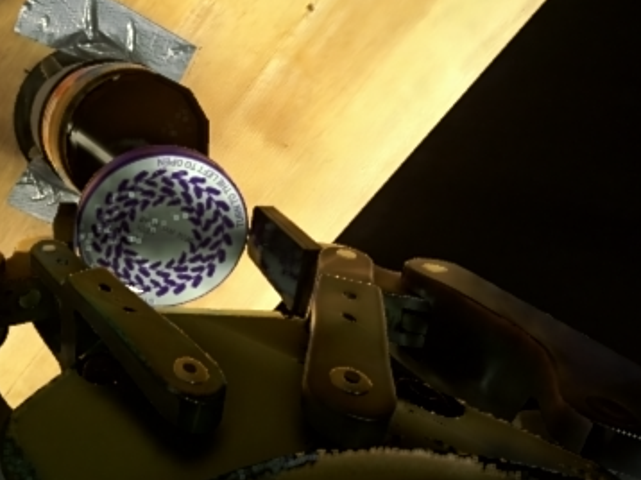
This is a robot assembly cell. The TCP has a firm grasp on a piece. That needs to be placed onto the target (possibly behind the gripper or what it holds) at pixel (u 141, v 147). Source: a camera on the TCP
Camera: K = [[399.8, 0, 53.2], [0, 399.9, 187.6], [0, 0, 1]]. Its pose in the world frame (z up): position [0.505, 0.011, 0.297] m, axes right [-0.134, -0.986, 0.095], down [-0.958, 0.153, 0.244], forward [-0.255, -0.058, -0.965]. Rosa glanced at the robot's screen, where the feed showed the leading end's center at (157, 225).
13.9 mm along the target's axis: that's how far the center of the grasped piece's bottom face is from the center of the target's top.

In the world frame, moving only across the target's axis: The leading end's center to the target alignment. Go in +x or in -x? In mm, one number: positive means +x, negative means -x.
30
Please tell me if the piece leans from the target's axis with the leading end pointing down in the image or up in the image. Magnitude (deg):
Up, 4 deg
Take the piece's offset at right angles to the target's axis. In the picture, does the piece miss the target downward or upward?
It misses downward in the picture.
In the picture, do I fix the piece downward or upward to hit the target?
Fix it upward in the picture.
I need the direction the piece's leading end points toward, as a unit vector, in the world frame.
[0.05, -0.17, -0.98]
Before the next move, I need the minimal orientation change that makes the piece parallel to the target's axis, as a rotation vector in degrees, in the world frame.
[10, 3, 0]
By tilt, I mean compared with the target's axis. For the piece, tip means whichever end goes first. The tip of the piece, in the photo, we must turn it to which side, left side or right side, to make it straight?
left
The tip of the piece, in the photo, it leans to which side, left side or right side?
right
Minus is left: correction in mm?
-4 mm
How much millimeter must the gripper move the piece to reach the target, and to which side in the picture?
4 mm to the left
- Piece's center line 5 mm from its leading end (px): (159, 230)
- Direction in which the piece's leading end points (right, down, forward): [0.07, -0.31, 0.95]
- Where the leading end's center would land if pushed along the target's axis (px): (146, 215)
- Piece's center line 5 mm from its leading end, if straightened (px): (161, 230)
